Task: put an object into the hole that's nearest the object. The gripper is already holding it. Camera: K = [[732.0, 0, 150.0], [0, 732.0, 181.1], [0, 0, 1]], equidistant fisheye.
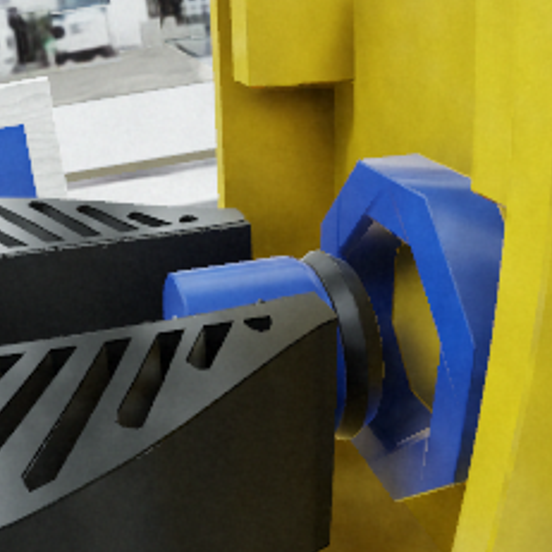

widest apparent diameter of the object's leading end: 181 px
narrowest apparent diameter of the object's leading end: 66 px
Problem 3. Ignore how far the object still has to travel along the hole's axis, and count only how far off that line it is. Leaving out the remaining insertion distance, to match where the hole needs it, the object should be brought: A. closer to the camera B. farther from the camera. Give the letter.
A
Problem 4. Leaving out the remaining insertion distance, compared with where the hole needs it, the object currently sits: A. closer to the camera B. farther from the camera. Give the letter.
B
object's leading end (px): [348, 341]
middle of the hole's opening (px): [379, 336]
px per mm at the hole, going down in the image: 9.0
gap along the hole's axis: 1.9 mm
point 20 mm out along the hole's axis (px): [202, 365]
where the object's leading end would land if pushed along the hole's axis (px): [363, 339]
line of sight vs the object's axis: 69°
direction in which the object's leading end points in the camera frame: [0.98, -0.12, 0.13]
